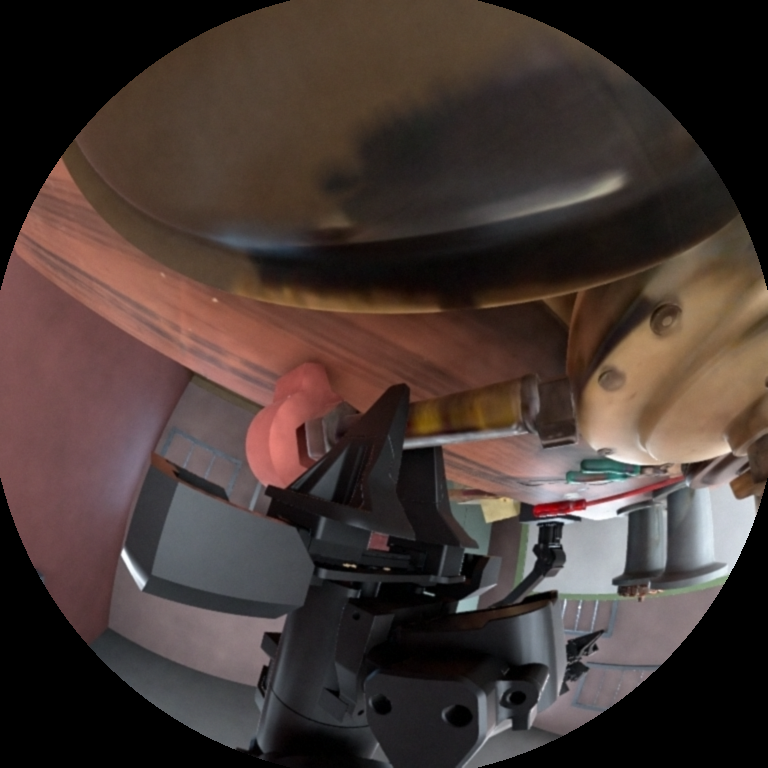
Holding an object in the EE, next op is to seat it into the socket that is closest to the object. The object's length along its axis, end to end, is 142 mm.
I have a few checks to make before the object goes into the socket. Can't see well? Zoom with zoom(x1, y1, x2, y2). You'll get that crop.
zoom(240, 230, 630, 620)
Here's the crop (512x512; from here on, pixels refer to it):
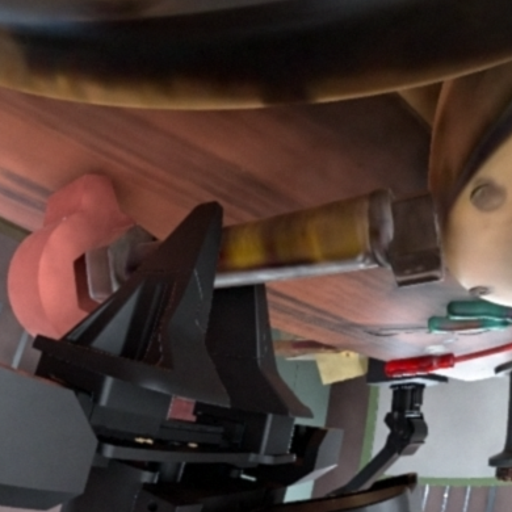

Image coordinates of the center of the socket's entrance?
(109, 281)

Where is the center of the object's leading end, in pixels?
(117, 272)

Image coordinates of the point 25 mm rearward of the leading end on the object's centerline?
(151, 267)

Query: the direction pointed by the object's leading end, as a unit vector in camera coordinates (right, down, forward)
[-0.76, 0.22, 0.61]

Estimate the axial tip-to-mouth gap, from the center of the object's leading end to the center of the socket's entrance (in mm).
4.0

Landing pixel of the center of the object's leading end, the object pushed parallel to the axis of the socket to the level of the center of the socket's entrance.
(112, 272)

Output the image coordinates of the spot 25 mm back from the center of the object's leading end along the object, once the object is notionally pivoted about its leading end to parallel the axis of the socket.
(148, 267)

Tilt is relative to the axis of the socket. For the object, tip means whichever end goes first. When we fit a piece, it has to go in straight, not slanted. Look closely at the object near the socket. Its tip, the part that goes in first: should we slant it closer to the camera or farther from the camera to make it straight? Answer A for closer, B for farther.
B

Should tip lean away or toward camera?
away

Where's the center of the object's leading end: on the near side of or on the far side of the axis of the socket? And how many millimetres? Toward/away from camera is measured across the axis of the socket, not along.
2.7 mm to the far side

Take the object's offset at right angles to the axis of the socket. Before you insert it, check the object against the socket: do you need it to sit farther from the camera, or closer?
Closer
